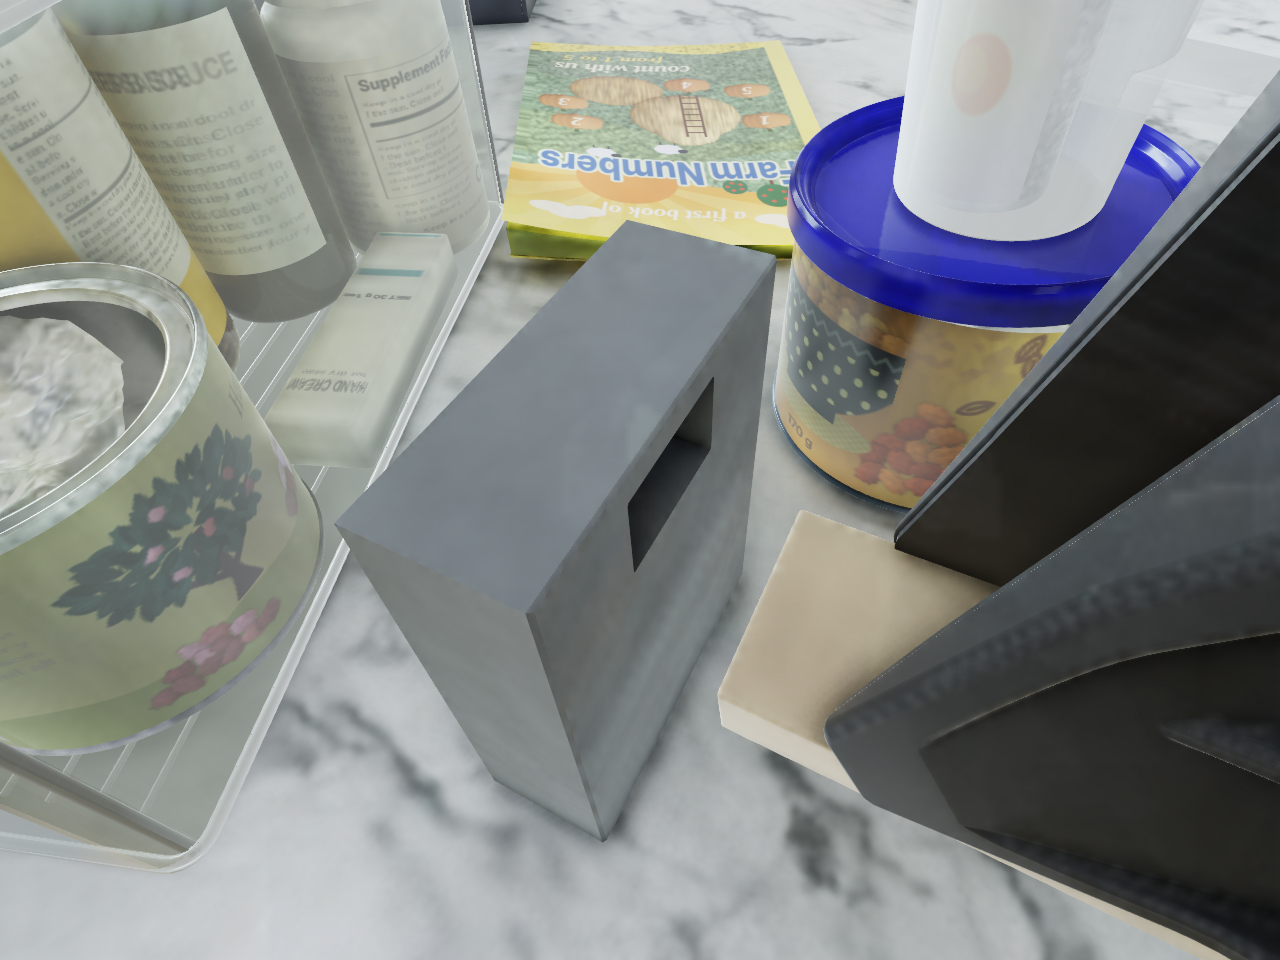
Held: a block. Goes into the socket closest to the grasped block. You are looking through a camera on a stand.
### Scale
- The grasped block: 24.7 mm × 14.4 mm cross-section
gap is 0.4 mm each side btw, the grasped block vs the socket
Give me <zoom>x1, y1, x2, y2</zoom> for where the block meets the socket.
<zoom>330, 260, 1030, 960</zoom>
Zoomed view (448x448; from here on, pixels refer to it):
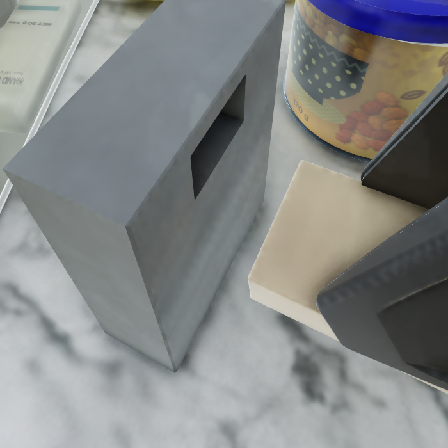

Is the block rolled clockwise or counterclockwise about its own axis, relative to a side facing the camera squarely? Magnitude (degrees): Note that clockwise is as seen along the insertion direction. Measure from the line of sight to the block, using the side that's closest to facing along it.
19° clockwise

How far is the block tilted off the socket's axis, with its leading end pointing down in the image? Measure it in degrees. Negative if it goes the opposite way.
0

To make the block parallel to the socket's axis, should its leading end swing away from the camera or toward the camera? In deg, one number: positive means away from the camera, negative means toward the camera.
0

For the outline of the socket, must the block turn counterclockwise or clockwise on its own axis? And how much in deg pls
10° clockwise

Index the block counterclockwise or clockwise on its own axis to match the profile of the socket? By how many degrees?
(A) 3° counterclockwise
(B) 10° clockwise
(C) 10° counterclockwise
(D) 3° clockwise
B

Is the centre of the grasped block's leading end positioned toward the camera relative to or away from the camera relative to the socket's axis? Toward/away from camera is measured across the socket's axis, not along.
toward

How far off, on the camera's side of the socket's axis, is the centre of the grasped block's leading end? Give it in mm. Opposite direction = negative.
6
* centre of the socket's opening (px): (220, 136)
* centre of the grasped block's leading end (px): (275, 229)
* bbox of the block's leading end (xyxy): [246, 158, 301, 298]
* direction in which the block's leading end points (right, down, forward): [-0.88, -0.33, 0.33]
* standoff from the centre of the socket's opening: 18 mm
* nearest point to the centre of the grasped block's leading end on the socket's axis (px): (302, 166)
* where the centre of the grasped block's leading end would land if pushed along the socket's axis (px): (189, 193)
